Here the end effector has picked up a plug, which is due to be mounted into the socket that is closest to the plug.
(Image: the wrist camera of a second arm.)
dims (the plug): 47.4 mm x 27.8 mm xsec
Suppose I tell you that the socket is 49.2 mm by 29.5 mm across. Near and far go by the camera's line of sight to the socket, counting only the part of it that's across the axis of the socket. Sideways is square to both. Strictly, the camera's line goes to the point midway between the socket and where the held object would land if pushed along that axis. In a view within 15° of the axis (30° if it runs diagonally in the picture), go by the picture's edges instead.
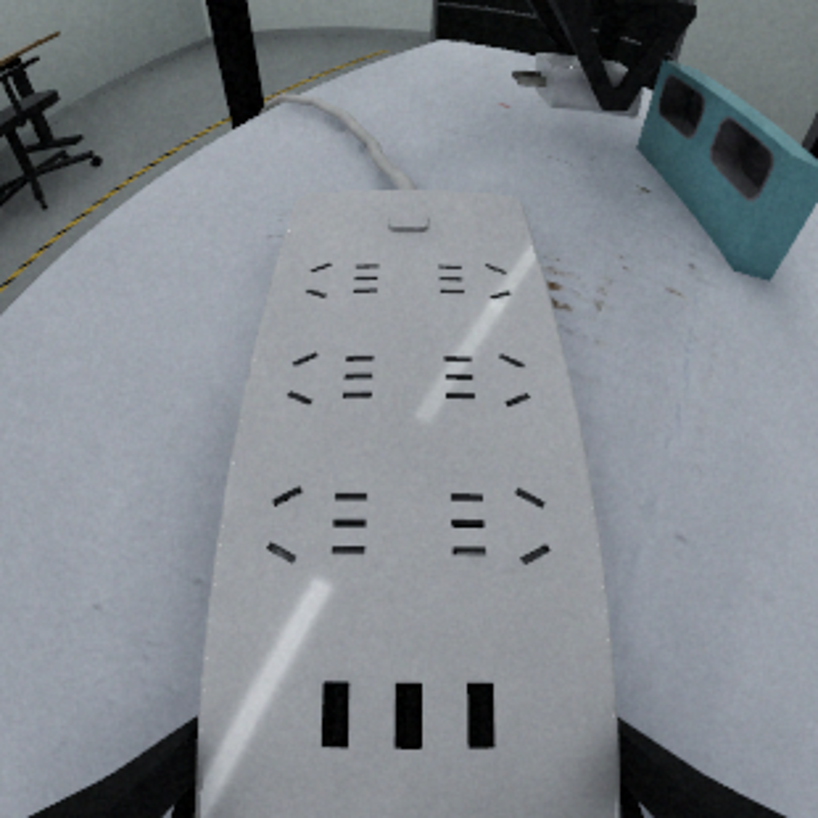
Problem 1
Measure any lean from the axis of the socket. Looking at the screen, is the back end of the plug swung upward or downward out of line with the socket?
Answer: downward
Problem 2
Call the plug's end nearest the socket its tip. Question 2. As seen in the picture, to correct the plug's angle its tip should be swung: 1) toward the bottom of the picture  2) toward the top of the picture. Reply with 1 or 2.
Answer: 1
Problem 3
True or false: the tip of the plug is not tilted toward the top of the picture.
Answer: False
